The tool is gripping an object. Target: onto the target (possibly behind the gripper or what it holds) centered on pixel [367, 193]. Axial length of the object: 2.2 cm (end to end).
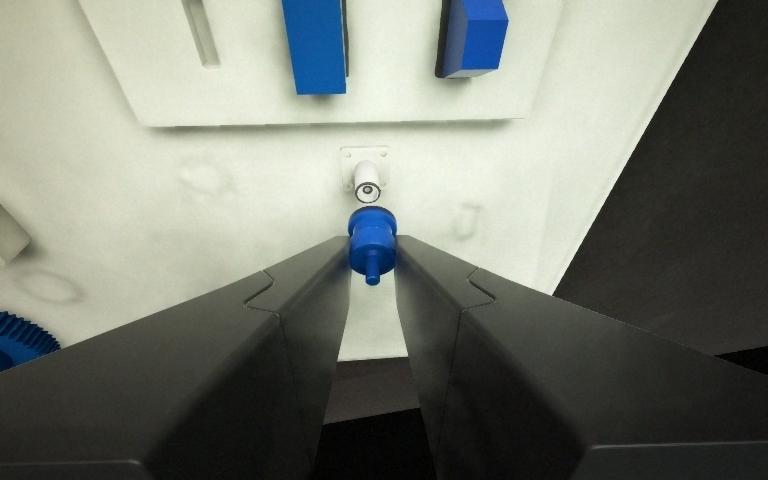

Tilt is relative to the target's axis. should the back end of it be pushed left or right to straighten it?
right
